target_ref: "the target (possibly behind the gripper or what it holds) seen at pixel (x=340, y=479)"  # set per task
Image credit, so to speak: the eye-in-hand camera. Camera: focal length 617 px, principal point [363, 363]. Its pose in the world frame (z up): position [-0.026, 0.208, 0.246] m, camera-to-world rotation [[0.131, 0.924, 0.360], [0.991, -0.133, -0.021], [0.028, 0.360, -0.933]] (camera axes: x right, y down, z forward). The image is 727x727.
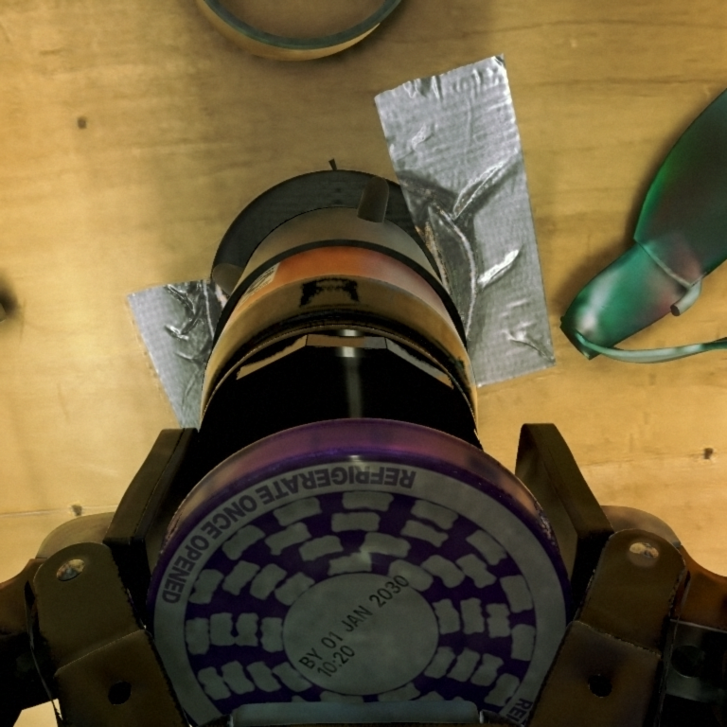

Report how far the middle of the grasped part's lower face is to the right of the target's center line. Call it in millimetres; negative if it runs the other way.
3.3
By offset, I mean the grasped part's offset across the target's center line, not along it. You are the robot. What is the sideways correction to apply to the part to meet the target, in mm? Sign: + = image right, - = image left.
-3.3 mm
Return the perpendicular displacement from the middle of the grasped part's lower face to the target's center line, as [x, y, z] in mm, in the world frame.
[-5.3, -2.6, 0.0]
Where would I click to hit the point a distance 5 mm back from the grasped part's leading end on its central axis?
[360, 621]
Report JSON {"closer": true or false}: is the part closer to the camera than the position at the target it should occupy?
{"closer": false}
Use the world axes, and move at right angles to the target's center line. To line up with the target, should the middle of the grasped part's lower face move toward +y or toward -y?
-y
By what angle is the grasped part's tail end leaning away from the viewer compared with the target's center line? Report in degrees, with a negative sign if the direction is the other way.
-1
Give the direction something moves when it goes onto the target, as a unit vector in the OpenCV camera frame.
[-0.03, -0.36, 0.93]
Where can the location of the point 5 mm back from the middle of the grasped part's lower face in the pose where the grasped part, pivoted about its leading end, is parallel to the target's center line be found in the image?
[360, 622]
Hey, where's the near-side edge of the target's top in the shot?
[338, 344]
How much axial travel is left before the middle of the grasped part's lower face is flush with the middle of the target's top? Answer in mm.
29.4 mm
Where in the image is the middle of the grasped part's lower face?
[360, 599]
